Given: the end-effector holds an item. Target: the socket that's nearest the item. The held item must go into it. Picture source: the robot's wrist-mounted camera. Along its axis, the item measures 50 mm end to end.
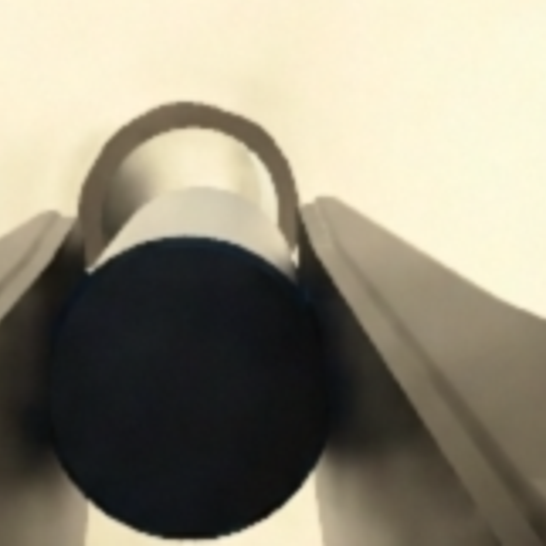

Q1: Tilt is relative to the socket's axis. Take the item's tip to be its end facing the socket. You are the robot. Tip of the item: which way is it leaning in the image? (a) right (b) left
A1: a
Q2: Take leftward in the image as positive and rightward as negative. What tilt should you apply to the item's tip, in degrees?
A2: 11.7°
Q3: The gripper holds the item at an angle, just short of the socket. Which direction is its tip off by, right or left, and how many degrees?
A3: Right, 11.7 degrees
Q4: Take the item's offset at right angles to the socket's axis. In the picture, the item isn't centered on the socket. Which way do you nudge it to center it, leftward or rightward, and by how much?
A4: Rightward, 1.8 mm
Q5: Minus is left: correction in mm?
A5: 1.8 mm
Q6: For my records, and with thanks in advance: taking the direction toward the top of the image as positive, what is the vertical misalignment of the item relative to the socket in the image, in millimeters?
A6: -1.9 mm
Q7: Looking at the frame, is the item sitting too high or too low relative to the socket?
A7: Too low
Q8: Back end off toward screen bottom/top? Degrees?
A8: Toward screen top, 9.0°
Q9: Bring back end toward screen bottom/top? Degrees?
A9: Toward screen bottom, 9.0°
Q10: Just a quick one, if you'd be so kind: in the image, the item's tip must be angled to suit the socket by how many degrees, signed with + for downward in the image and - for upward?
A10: -9.0°
